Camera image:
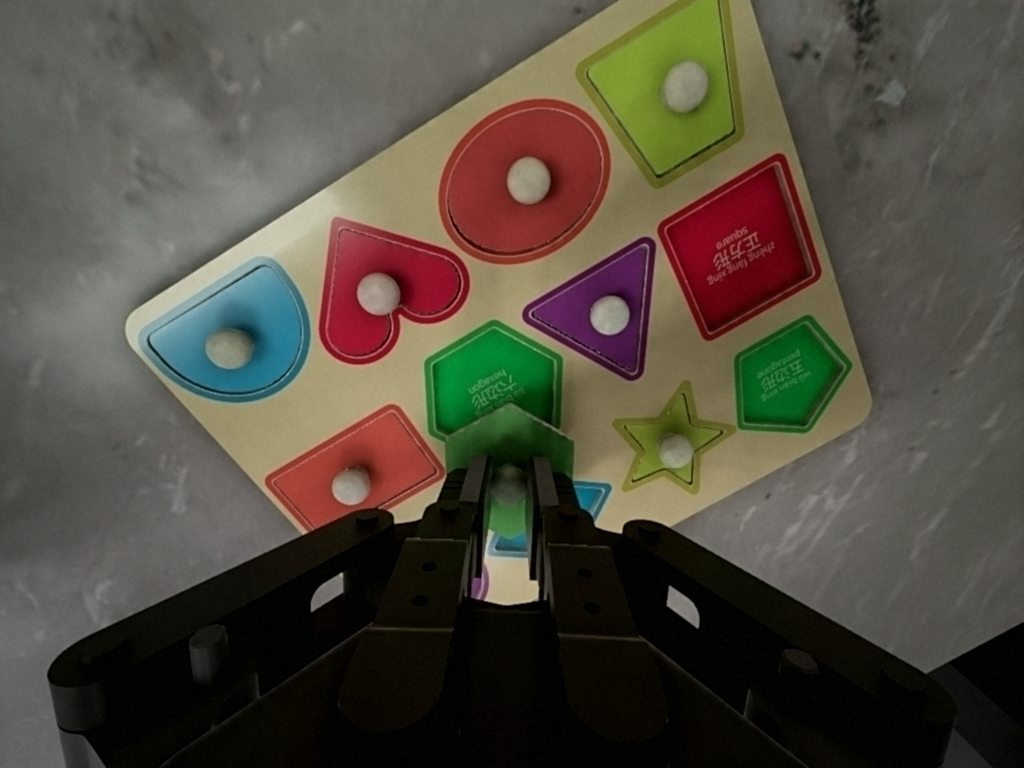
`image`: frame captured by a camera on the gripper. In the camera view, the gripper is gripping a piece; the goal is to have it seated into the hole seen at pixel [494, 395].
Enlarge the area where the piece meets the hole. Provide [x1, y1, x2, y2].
[350, 270, 680, 600]
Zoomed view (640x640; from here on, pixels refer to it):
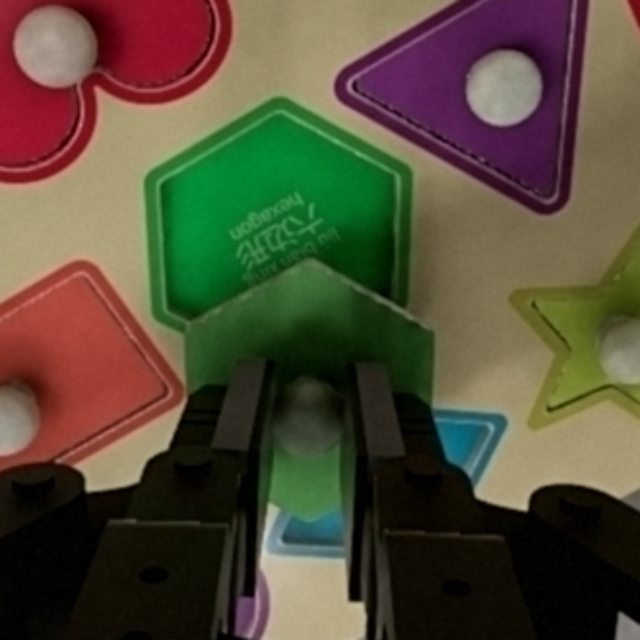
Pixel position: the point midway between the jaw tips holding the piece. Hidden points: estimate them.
(307, 431)
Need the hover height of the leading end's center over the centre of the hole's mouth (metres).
0.018
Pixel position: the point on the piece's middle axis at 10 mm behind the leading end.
(308, 416)
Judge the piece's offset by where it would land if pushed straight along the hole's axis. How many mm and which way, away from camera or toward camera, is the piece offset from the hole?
22 mm away from the camera.
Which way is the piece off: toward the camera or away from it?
Away from the camera, 22 mm.
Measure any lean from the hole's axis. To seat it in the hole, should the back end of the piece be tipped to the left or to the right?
right
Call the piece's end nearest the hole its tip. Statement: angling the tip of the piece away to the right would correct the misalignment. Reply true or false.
false
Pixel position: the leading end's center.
(309, 390)
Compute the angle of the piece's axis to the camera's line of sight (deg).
26
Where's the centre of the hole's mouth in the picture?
(281, 244)
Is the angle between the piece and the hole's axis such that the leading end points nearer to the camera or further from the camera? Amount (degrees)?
5° further
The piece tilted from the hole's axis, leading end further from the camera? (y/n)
Yes
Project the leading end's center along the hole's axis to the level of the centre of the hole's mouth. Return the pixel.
(300, 345)
